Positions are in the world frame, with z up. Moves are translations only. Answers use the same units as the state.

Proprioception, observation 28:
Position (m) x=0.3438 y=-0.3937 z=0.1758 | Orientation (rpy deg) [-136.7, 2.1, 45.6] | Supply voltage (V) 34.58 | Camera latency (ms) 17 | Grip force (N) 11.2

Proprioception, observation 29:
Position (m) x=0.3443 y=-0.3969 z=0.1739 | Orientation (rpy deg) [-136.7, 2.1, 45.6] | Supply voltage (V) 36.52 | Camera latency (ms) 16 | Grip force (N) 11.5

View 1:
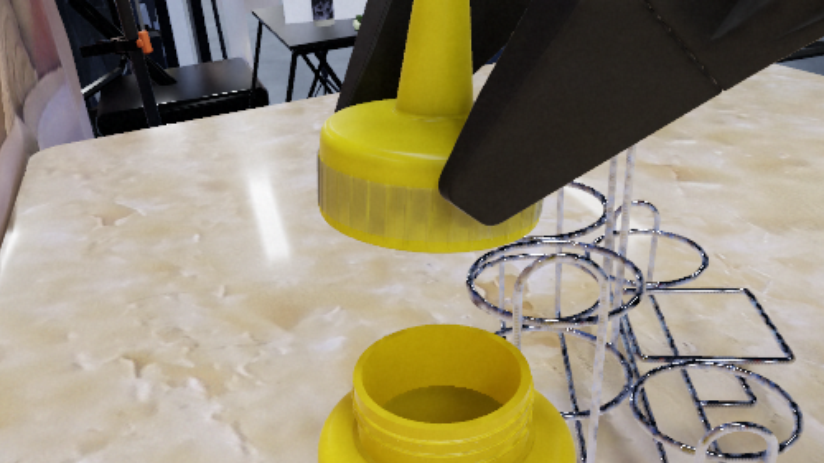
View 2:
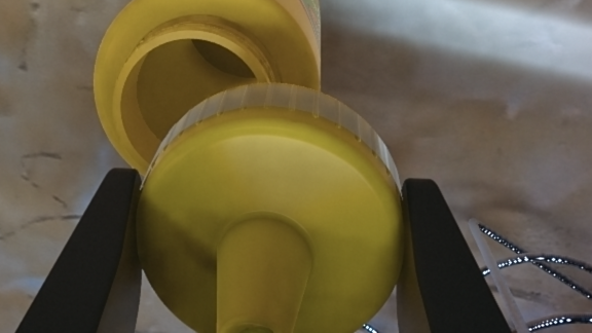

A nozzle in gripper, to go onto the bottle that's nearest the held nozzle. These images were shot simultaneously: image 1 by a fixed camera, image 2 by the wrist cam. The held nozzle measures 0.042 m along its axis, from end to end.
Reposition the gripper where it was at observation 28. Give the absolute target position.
x=0.3438 y=-0.3937 z=0.1758
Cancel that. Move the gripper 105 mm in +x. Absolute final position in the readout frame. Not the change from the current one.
x=0.4493 y=-0.3969 z=0.1739
